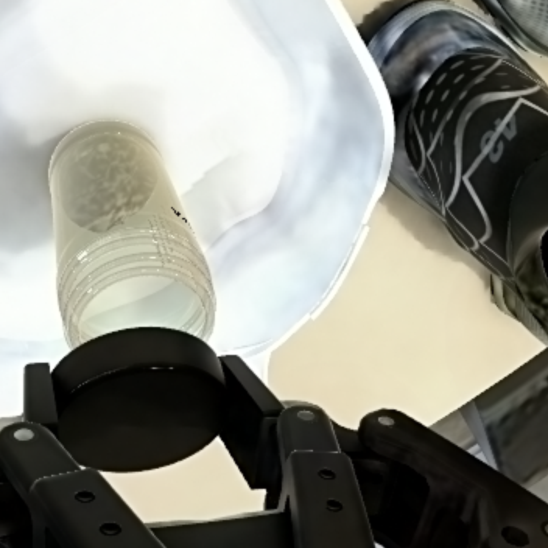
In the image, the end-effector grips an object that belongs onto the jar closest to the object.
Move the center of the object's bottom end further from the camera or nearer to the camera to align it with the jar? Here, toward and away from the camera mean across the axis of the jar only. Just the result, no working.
Nearer

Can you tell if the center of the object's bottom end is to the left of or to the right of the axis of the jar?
Left

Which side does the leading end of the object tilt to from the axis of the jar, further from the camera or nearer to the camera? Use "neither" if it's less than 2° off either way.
Nearer

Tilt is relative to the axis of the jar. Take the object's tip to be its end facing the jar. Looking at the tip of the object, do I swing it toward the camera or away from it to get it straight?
Away

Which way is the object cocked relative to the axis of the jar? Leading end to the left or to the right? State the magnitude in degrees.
0.1° left

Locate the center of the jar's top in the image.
[143, 330]

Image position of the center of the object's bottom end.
[134, 388]

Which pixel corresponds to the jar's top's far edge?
[152, 381]

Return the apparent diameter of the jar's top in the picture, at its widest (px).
150

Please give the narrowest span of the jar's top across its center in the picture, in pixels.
111

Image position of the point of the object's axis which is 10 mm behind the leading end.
[139, 417]

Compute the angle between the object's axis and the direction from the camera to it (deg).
52.6

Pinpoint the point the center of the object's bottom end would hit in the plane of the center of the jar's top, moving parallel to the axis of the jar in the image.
[128, 355]
